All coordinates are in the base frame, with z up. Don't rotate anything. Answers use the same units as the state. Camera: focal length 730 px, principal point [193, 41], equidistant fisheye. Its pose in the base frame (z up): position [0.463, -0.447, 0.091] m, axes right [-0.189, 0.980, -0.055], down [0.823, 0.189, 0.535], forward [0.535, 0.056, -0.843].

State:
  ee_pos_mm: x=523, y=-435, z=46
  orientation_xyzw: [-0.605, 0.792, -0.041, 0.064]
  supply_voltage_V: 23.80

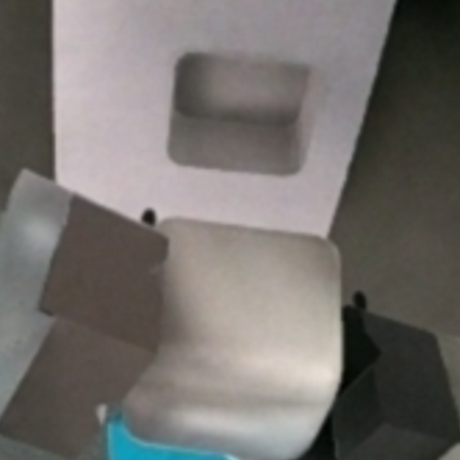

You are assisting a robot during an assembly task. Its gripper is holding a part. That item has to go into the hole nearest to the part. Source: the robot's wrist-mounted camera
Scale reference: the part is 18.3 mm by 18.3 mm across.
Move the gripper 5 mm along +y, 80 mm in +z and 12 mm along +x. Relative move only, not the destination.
x=12, y=5, z=80
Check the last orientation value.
[-0.605, 0.792, -0.041, 0.064]
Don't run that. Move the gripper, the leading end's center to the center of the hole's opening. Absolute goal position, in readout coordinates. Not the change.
x=523, y=-435, z=21
